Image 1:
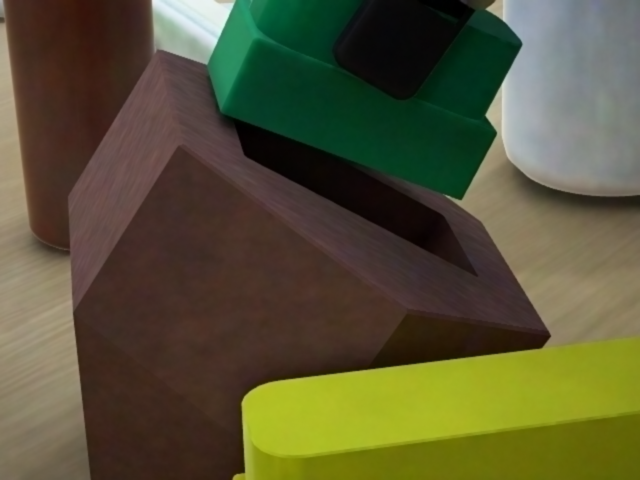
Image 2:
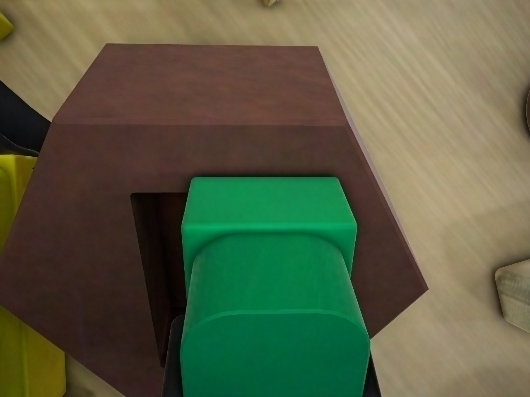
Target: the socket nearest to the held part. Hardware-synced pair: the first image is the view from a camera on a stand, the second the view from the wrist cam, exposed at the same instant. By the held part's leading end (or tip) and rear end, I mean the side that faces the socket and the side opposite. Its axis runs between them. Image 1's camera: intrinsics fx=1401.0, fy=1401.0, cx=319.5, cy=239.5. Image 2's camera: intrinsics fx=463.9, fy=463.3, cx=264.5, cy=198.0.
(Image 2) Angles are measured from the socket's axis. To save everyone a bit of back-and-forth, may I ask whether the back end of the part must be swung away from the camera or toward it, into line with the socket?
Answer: Away
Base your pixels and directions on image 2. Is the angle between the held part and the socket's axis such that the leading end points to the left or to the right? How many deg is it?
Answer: 0°
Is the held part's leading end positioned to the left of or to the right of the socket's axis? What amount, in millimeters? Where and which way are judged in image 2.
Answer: right, 13 mm
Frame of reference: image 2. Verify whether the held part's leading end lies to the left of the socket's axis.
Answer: no
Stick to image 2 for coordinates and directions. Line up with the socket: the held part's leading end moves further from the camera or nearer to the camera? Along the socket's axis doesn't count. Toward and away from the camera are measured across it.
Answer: further
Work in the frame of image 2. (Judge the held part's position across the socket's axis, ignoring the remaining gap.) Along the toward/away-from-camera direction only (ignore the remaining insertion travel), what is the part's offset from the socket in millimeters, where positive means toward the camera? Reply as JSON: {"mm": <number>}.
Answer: {"mm": 7}
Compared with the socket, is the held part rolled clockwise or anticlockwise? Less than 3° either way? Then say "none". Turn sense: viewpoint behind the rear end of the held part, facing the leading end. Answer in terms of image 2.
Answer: none
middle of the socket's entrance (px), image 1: x=352, y=188
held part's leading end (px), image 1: x=333, y=132
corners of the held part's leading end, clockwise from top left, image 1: x=206, y=64, x=430, y=148, x=462, y=201, x=220, y=112
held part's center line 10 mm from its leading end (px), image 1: x=351, y=95
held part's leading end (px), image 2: x=262, y=294
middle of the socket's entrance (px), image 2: x=212, y=293
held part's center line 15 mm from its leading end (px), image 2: x=265, y=340
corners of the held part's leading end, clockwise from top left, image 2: x=190, y=177, x=339, y=177, x=316, y=382, x=203, y=384
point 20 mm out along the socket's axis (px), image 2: x=207, y=361
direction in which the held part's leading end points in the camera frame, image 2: [-0.04, -0.48, 0.88]
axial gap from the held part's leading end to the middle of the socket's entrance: 6 mm
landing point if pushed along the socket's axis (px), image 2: x=261, y=274
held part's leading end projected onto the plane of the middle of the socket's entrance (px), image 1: x=319, y=153
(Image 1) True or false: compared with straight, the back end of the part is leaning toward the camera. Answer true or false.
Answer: true
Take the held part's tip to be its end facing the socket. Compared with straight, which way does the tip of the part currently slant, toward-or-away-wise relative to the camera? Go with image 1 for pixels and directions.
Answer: Away from the camera
